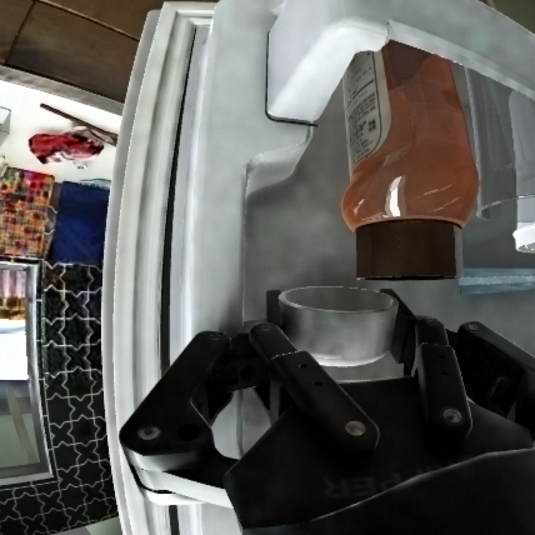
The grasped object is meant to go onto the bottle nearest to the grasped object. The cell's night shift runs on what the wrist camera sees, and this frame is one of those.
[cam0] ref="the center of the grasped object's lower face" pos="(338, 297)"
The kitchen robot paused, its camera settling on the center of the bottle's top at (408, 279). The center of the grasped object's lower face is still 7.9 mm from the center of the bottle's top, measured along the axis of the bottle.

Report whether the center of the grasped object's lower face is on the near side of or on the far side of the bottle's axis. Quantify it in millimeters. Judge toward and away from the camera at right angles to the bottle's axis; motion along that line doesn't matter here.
Hard to tell from this view: probably between 9.0 mm to the near side and 12.0 mm to the far side. A closer look or another angle would help.

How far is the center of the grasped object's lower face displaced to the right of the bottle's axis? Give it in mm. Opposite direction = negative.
-31.4

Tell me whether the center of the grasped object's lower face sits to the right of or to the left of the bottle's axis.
Left

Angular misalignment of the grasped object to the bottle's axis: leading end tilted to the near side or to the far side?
Near side

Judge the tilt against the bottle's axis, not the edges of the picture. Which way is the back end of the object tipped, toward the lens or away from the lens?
Away from the lens

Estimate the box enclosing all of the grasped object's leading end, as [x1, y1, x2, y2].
[278, 286, 398, 312]

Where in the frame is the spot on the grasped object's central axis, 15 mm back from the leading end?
(336, 329)

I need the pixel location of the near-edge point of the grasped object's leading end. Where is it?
(330, 312)

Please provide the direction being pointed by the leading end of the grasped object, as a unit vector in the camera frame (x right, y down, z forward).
[0.02, -0.99, -0.10]

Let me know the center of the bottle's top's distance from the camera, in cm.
14.9 cm

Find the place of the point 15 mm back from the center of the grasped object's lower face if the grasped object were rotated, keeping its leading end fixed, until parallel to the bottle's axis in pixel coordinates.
(337, 330)

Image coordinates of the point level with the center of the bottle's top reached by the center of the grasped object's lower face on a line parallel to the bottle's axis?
(338, 279)
